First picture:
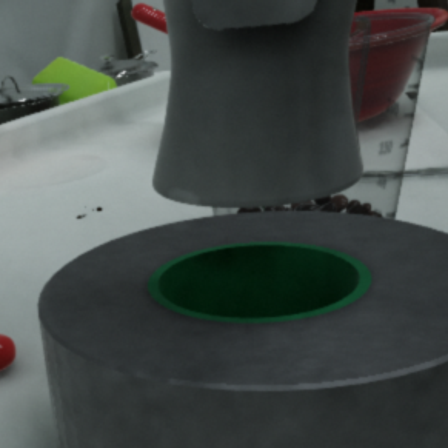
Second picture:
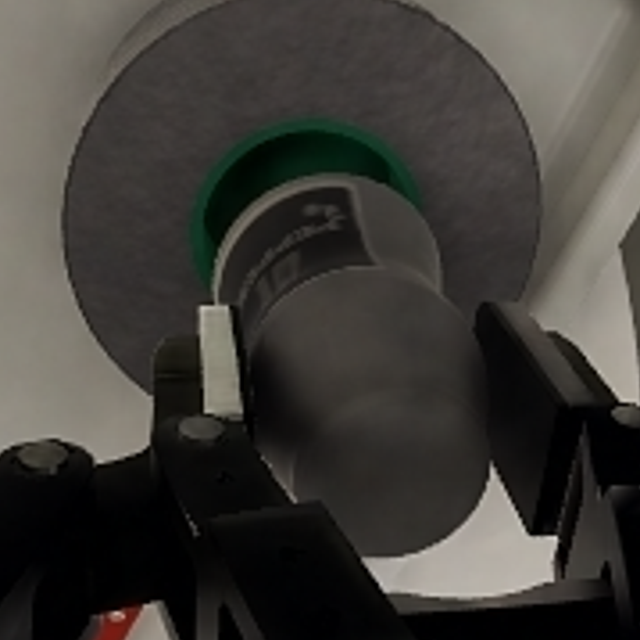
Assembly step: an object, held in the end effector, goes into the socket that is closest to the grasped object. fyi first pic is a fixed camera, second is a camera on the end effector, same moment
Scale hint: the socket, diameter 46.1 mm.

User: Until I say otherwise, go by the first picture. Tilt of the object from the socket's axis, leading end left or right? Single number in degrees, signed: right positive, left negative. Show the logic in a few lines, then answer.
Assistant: Leading end at x=253, y=178
20 mm back along its center line: x=255, y=86
If it were straight, that would be at x=253, y=86
The difference has a component of 2.1 px right
At about 4.95 px/mm, that's 2.1 / 4.95 = 0.4 mm
Its rear end leans asin(0.4 / 20) = 1° that way, so its leading end points left
Final answer: -1
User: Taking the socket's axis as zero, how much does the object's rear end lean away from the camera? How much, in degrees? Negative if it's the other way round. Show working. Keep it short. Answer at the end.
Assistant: If it were straight, the object would be seen about 75° from end-on
It's seen about 75° from end-on
Its rear end leans 75 - 75 = 0°
Final answer: 0
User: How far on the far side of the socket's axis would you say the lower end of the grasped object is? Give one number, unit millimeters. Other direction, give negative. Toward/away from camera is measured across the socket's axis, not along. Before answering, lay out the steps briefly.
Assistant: The first picture: leading end at x=253, y=178, socket at x=254, y=277
The second picture: leading end at x=327, y=283, socket at x=308, y=233
Let g be the gap along the axis, d the offset away from the first picture's camera, and s the offset to the right in the first picture
s ≈ -0.5 mm
In the first picture it looks 22.6 mm out along the axis: 0.93 g + 0.38 d = 22.6
In the second picture it looks 0.6 mm across the axis (right is positive): -0.97 d + 0.22 s = 0.6
Solving: g = 24.6 mm, d = -0.7 mm
Final answer: -0.7
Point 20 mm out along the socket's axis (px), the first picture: x=255, y=197
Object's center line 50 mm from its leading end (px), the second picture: x=373, y=414
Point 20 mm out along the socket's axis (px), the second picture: x=320, y=271
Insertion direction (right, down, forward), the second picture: [0.00, -0.36, 0.93]
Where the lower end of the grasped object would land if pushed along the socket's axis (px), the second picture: x=311, y=235
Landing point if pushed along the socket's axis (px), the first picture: x=252, y=278
